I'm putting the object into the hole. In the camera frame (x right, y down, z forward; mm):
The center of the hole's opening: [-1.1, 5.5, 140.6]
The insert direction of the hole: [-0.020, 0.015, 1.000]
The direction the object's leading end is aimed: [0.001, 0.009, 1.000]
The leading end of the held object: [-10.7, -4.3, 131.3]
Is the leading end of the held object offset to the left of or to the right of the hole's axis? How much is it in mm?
10 mm left

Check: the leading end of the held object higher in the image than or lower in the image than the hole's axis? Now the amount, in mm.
10 mm higher

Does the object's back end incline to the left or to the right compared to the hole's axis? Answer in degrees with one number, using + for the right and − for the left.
-1
